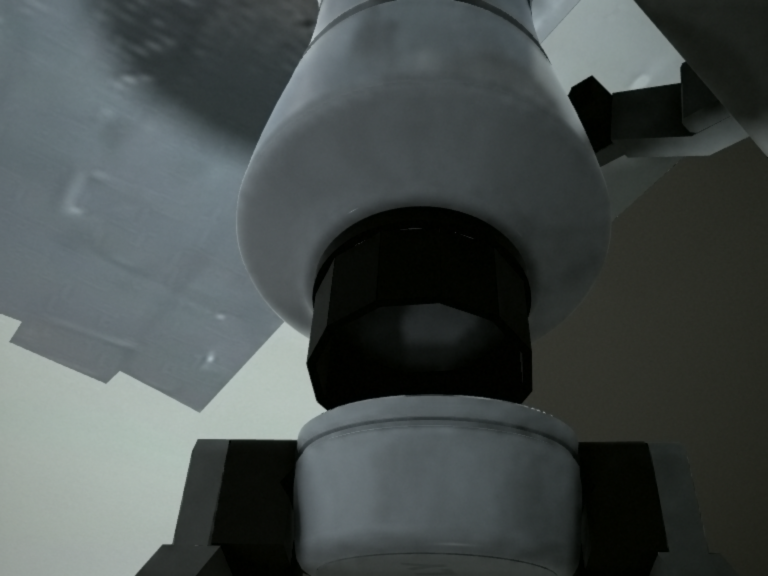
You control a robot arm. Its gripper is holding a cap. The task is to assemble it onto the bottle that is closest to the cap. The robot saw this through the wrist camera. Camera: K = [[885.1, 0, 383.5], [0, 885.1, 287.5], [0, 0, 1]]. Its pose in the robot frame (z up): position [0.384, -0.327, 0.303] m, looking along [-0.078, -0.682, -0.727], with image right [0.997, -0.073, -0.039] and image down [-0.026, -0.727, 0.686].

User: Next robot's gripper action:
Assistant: Tilt the cap's rear end 19° toward the camera, pivoting on its leading end. Shift the cap 2.5 mm left and 2.7 mm toward the camera. Then push it straight on.

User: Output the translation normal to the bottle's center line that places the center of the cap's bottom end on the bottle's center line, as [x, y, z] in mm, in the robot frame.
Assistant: [-2.4, 2.8, 0.0]

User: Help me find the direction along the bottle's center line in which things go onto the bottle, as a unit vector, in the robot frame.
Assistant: [0.00, 0.00, -1.00]

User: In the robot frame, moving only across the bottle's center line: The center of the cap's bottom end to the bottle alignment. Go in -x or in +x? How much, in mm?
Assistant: -x, 2.4 mm

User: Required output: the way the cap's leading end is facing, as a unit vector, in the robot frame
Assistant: [0.02, 0.32, -0.95]

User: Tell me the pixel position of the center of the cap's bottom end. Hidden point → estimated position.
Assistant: [436, 443]

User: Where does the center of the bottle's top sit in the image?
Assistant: [420, 377]

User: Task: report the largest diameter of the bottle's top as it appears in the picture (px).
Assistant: 223 px

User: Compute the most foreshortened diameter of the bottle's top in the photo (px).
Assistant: 147 px

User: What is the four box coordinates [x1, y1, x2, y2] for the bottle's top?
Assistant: [308, 297, 531, 444]

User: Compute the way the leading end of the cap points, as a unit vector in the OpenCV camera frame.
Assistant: [0.03, -0.88, 0.47]

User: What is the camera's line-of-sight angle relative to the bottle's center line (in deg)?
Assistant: 49°

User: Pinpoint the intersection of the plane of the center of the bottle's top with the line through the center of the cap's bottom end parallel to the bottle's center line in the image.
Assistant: [436, 388]
